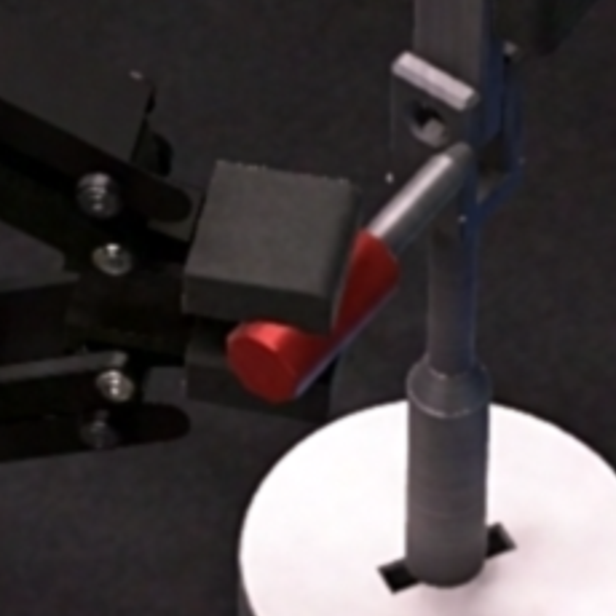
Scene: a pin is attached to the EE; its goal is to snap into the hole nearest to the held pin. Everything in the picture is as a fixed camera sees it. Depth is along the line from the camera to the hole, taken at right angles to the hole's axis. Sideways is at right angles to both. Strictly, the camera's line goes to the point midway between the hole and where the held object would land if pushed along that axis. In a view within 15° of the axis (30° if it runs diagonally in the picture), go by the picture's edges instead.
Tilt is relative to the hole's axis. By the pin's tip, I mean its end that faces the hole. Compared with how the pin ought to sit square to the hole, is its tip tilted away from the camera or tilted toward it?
Away from the camera

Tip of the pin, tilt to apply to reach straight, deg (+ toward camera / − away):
4°

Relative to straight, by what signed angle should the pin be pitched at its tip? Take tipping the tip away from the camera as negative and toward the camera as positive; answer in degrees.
+4°

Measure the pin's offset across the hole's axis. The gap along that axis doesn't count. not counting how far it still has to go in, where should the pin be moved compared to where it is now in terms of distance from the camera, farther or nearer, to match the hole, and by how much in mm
farther, 5 mm

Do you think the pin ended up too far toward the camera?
Yes

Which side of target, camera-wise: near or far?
Near.

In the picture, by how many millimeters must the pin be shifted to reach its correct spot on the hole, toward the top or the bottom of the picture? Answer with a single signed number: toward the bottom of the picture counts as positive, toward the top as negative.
-6 mm

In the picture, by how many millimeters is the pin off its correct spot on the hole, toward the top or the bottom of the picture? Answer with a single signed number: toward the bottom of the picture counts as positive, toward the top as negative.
+6 mm

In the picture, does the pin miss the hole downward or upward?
It misses downward in the picture.
